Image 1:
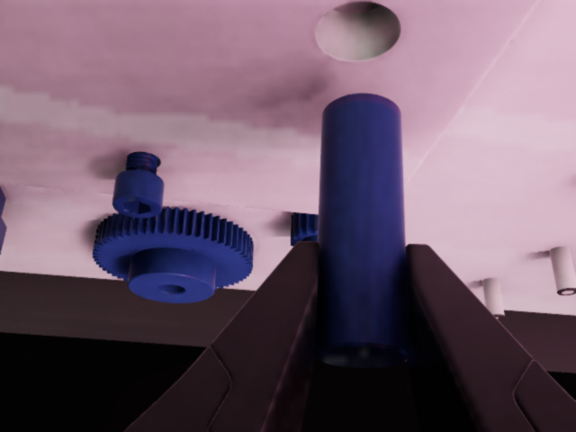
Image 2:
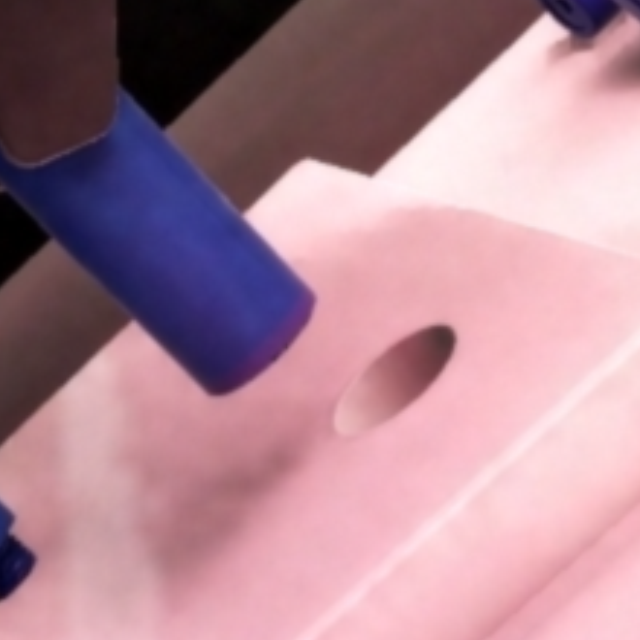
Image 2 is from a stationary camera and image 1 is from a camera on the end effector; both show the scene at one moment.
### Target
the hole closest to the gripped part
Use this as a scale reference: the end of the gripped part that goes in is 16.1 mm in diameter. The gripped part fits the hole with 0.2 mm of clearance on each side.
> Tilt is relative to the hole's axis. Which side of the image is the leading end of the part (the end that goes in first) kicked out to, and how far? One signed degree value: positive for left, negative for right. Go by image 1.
-2°
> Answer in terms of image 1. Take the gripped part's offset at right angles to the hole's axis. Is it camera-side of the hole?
No.
